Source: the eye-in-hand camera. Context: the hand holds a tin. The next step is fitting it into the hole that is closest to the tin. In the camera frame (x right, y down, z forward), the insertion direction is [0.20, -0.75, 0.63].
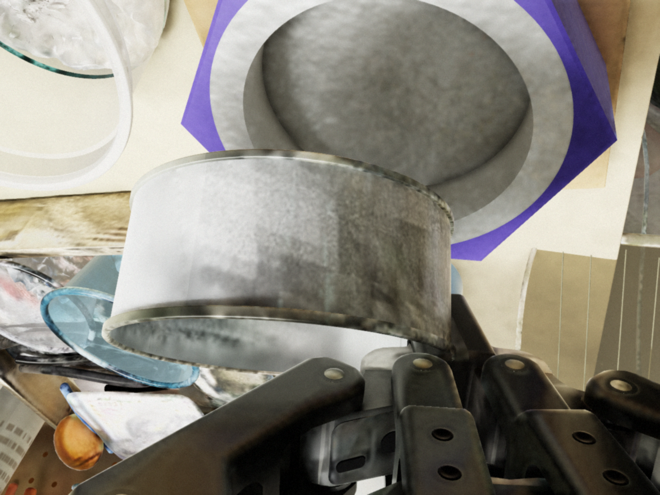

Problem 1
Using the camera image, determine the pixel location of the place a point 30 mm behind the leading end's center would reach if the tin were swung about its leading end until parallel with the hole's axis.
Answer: [264, 313]

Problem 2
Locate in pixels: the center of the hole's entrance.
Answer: [382, 132]

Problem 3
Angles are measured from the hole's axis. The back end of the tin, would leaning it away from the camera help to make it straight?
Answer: No

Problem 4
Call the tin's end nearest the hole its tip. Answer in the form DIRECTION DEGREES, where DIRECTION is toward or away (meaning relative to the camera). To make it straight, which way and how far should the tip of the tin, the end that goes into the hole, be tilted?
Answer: away 20

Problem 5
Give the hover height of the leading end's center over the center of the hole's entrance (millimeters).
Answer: 37.9 mm

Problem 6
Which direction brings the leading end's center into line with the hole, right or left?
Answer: right

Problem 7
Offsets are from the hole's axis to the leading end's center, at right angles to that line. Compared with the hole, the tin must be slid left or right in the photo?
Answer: Right

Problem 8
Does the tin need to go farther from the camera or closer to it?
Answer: Closer to the camera, by 6.1 mm.

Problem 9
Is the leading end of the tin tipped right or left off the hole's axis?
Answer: left

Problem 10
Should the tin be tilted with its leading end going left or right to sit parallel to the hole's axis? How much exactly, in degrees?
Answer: right, 11°

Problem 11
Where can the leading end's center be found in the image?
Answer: [293, 221]

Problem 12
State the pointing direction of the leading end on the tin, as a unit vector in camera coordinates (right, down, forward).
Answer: [0.06, -0.94, 0.32]

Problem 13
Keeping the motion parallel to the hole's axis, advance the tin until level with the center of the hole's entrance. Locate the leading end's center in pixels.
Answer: [322, 132]
